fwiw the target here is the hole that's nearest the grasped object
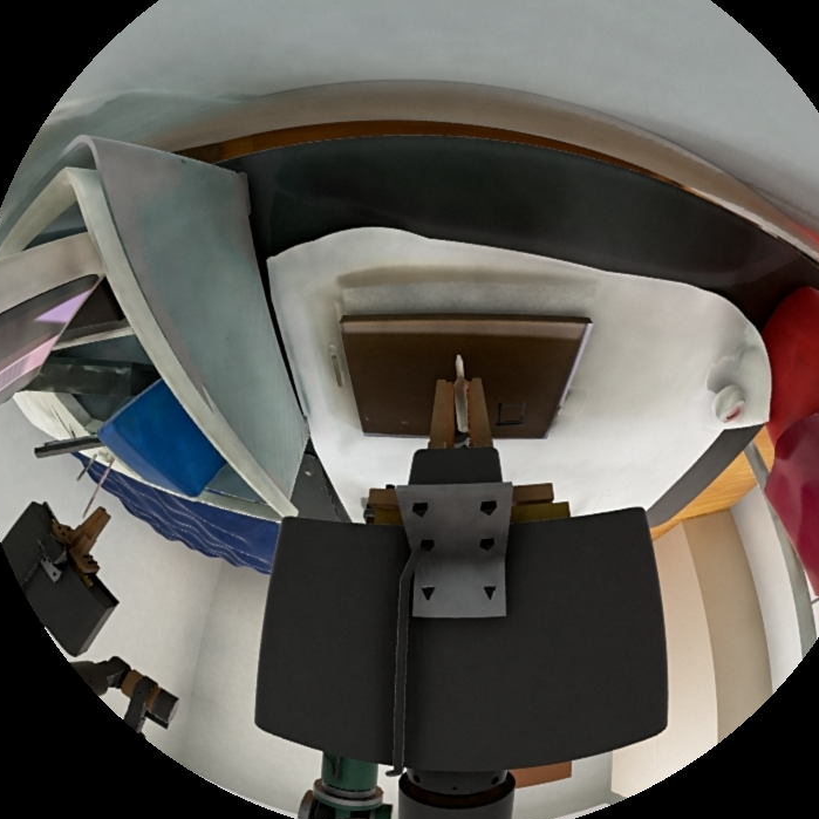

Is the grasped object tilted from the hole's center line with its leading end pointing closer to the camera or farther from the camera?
farther
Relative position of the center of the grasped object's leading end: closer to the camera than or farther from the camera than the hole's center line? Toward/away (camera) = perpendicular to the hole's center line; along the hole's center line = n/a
closer
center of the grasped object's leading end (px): (465,429)
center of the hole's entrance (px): (456,433)
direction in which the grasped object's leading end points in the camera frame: [0.12, 0.69, 0.71]
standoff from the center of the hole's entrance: 11.2 mm
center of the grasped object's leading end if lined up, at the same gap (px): (454,421)
